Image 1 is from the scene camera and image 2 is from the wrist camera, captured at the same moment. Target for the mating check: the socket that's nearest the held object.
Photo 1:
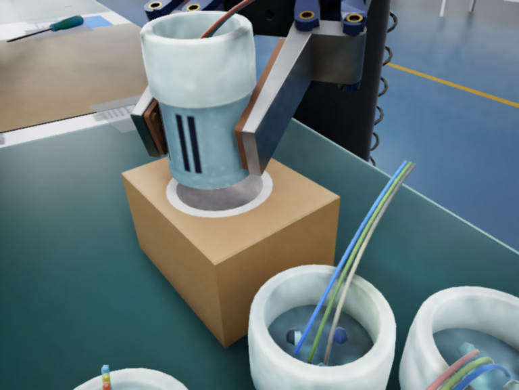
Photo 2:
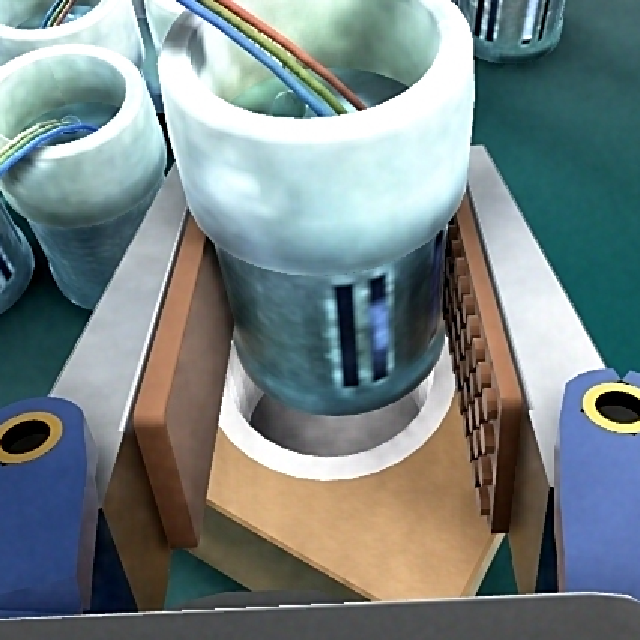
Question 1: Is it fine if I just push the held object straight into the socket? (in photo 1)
No. Tilt the held object's top 4 degrees away from the camera, pivoting on its leading end. Shift the held object 0.0019 m right and 0.0005 m toward the camera. Then guide it straight in.
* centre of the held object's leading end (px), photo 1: (212, 164)
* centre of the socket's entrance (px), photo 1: (219, 185)
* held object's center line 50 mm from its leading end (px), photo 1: (197, 32)
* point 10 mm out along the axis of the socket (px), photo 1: (217, 163)
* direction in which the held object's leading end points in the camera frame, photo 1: [0.03, 0.78, 0.62]
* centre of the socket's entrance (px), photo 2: (330, 362)
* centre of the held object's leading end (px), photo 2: (340, 327)
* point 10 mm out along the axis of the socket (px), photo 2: (328, 329)
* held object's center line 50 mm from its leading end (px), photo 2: (315, 55)
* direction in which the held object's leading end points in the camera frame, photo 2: [0.04, 0.62, 0.79]
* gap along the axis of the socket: 0.0098 m
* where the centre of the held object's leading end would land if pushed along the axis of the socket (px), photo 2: (341, 359)
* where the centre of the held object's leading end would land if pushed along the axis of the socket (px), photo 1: (215, 185)

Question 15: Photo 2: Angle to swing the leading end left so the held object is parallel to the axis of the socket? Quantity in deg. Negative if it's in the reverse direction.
1

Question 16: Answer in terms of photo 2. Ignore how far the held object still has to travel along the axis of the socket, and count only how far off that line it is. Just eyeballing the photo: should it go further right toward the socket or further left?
It should go further left.

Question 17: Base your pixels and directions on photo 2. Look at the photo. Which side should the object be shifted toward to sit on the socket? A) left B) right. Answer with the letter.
A
